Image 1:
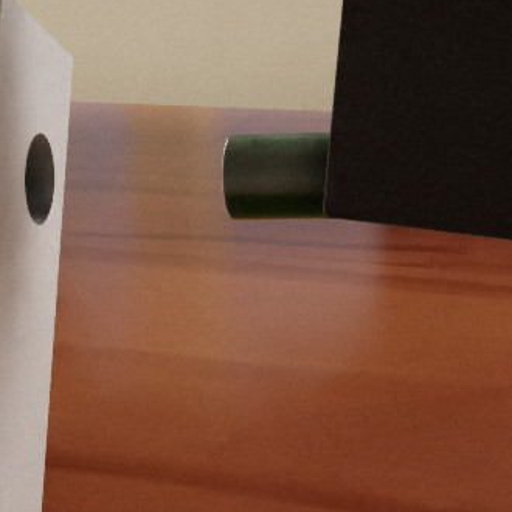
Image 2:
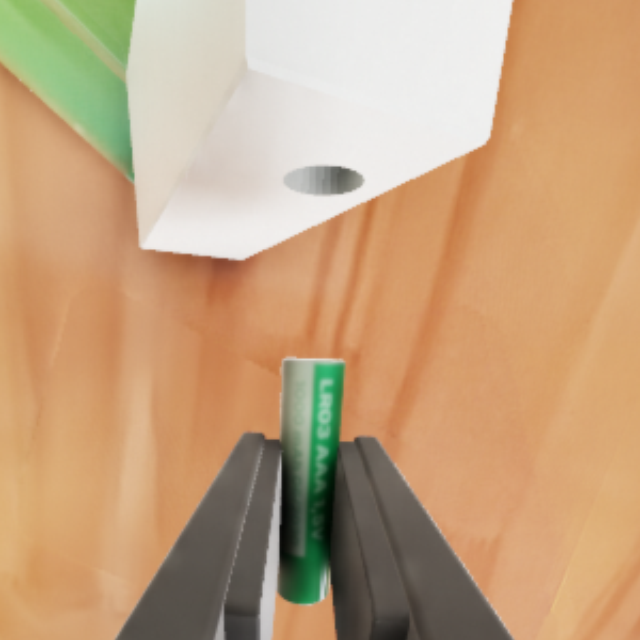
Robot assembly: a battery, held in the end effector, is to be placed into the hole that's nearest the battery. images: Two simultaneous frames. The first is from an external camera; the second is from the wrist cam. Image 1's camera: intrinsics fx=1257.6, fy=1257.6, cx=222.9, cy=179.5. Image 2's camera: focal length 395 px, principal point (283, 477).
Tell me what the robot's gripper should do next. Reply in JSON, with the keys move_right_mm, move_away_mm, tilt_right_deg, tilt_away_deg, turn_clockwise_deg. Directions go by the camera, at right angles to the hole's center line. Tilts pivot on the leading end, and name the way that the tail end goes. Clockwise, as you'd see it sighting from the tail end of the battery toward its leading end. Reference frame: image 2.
{"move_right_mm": 0.0, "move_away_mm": 0.5, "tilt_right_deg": 0, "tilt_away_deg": 2, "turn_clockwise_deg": 0}
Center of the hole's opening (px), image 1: (40, 179)
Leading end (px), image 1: (229, 177)
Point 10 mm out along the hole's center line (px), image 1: (117, 180)
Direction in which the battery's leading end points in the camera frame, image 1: [-0.98, 0.02, 0.18]
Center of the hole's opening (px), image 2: (323, 181)
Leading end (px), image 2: (313, 358)
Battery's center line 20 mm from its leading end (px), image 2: (307, 476)
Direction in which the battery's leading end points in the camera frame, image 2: [0.03, -0.95, -0.30]
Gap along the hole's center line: 24.2 mm
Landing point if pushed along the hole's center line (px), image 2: (323, 180)
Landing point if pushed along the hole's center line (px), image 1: (39, 175)
